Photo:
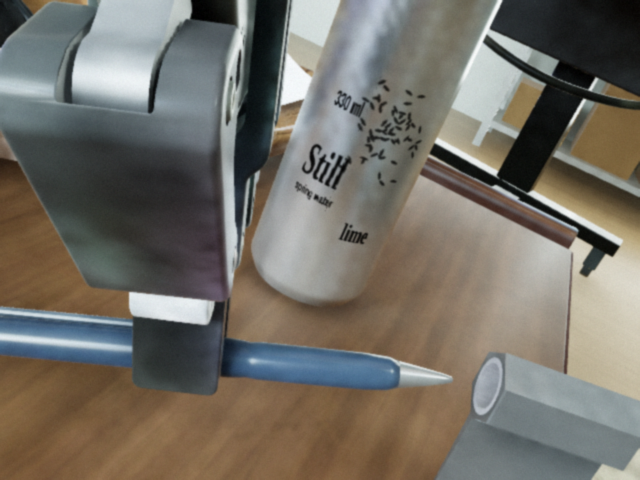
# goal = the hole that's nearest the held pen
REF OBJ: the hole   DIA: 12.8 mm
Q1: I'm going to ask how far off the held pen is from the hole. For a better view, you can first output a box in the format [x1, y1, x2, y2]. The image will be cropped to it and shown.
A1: [370, 280, 570, 480]
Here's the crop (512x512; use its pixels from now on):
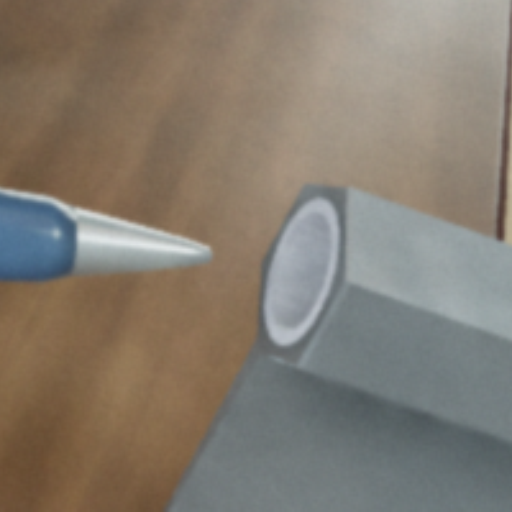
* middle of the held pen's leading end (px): [212, 255]
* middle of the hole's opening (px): [300, 270]
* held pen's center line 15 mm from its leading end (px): [71, 241]
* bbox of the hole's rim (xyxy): [271, 211, 331, 331]
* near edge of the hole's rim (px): [325, 279]
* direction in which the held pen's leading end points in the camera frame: [0.99, 0.11, 0.04]
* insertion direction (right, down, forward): [0.93, 0.34, 0.10]
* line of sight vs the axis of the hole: 67 degrees
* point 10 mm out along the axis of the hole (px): [213, 240]
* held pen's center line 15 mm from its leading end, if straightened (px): [80, 209]
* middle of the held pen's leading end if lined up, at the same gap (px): [219, 242]
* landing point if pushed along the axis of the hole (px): [294, 284]
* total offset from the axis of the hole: 1.7 mm
